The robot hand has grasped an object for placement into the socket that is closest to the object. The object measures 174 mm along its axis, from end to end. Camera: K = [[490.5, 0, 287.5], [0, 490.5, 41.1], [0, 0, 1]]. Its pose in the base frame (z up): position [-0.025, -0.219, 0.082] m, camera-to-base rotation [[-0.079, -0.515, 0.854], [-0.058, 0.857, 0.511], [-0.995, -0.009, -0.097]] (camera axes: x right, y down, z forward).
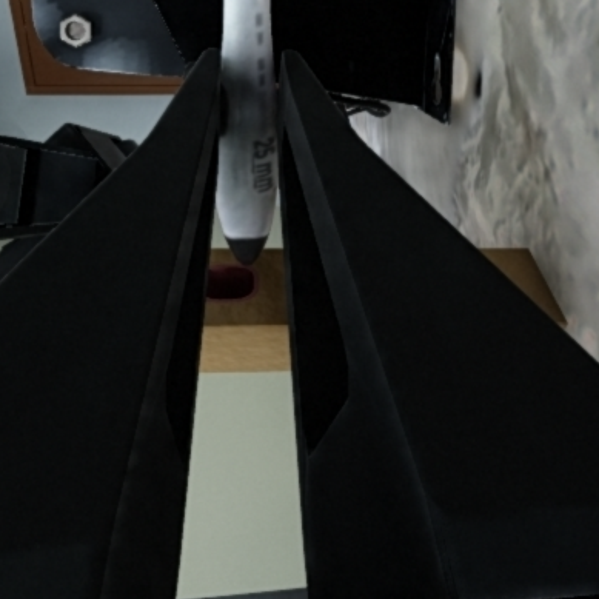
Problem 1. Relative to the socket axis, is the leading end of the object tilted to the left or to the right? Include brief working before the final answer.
Leading end at (247, 260)
50 mm back along its center line: (241, 110)
If it were straight, that would be at (251, 111)
The difference has a component of 9.3 px to the left
At about 4.77 px/mm, that's 9.3 / 4.77 = 1.9 mm
Its tail end leans asin(1.9 / 50) = 2° that way, so its leading end points to the right
Final answer: Right
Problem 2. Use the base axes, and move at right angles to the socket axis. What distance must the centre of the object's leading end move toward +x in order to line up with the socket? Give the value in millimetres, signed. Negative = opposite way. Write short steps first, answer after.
Move to the right ≈ -5.0 mm, along [0.00, 0.00, -1.00]
Move away from the viewer ≈ -3.7 mm, along [1.00, 0.00, 0.00]
x: -5.0 × 0.0 + -3.7 × 1.0 = -3.7 mm
Final answer: -3.7
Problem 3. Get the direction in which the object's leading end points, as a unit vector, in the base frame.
[0.00, 1.00, -0.04]
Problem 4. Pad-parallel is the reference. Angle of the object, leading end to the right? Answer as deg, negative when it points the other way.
3
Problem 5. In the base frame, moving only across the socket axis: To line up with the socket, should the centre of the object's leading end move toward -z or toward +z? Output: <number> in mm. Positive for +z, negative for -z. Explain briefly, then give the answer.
Move to the right ≈ -5.0 mm, along [0.00, 0.00, -1.00]
Move away from the viewer ≈ -3.7 mm, along [1.00, 0.00, 0.00]
z: -5.0 × -1.0 + -3.7 × 0.0 = 5.0 mm
Final answer: 5.0
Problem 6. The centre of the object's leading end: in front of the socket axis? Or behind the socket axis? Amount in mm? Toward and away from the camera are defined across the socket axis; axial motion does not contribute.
Behind, 3.7 mm
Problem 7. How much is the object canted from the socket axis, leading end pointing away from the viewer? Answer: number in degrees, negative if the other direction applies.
0
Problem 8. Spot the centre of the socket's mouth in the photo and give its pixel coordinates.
(227, 282)
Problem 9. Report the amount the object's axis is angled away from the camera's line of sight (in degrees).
35°
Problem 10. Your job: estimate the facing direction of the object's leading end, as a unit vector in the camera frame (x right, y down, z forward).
[-0.02, 0.86, 0.51]
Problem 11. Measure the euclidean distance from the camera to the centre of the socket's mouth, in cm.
14.2 cm
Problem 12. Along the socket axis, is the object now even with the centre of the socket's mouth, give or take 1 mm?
No
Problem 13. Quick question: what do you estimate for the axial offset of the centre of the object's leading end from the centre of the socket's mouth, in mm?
3.6 mm
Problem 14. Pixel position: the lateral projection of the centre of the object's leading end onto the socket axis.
(227, 274)
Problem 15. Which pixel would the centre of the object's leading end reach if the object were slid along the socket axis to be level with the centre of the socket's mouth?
(247, 269)
